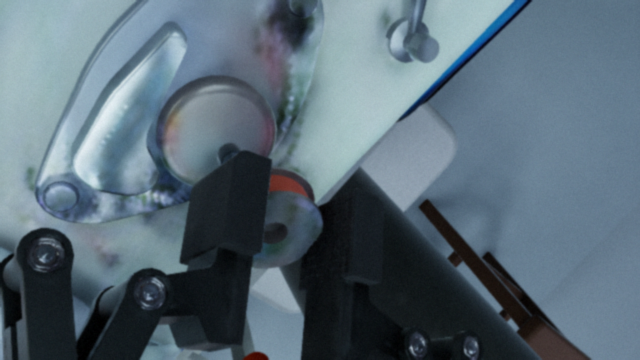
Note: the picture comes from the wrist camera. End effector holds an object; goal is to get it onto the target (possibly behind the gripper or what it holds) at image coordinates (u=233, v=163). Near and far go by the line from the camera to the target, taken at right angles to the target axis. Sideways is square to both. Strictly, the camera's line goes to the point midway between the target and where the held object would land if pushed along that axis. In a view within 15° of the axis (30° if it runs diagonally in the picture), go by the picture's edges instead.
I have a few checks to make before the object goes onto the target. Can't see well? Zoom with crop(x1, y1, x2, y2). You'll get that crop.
crop(170, 140, 320, 290)
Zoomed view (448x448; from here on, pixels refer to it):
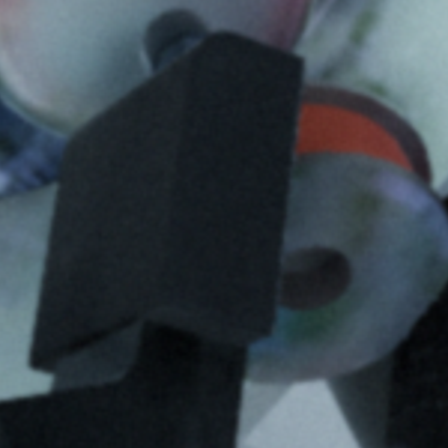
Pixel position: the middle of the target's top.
(190, 69)
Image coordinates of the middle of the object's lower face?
(285, 193)
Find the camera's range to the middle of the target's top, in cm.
12.9 cm
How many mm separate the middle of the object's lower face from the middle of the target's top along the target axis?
5.2 mm
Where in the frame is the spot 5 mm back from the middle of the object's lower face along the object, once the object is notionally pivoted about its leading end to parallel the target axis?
(305, 228)
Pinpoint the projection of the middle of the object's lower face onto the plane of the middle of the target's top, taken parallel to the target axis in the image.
(266, 160)
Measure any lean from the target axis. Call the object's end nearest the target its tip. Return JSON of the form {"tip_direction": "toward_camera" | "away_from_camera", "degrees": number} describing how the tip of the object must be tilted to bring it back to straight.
{"tip_direction": "away_from_camera", "degrees": 8}
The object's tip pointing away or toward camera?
toward
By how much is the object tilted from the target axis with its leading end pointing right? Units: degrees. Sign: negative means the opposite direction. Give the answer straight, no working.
11
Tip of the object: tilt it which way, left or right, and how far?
11° to the left
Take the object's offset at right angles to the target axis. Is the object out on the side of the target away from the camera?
Yes
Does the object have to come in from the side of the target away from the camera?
Yes
